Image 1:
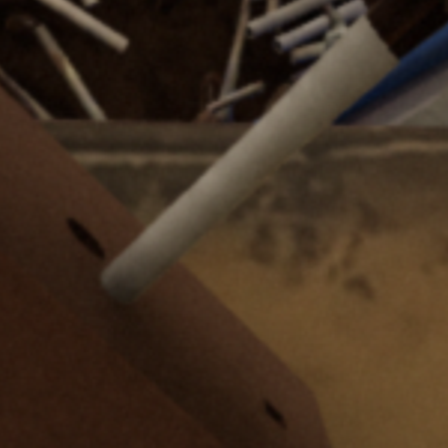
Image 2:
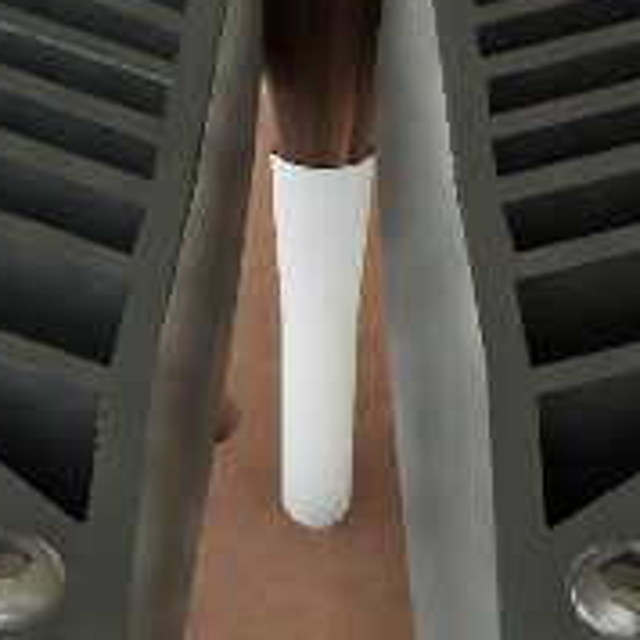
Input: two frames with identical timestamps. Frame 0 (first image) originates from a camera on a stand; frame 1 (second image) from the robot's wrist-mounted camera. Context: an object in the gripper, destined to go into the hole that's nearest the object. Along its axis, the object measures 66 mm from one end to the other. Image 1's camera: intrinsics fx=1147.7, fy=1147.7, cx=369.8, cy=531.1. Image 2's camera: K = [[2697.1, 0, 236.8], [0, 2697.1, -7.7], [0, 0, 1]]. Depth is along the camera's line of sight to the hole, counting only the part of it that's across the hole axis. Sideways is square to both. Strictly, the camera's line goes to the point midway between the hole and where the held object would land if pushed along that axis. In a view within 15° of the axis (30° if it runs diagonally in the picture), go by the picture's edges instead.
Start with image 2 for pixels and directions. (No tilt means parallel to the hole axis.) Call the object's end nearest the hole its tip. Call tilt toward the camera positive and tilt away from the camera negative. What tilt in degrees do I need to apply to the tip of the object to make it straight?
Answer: +7°

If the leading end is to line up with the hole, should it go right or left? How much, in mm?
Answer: Left, 8.1 mm

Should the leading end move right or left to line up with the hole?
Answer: Left

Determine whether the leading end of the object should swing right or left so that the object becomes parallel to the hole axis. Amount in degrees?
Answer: Right, 1°

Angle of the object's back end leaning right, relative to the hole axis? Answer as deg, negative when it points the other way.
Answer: 1

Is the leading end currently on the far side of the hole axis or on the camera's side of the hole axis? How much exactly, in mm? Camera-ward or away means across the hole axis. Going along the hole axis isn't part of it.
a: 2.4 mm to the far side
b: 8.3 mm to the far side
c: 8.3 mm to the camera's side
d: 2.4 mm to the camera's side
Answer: c
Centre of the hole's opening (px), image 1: (86, 238)
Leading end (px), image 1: (115, 289)
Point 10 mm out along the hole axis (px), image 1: (146, 181)
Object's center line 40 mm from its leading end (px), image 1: (381, 37)
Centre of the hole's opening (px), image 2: (196, 416)
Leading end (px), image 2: (316, 499)
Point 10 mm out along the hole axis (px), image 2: (190, 324)
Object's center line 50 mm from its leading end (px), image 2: (323, 37)
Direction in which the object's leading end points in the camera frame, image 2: [0.02, 0.64, 0.77]
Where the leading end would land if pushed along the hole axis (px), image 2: (316, 508)
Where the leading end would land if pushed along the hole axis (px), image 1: (108, 295)
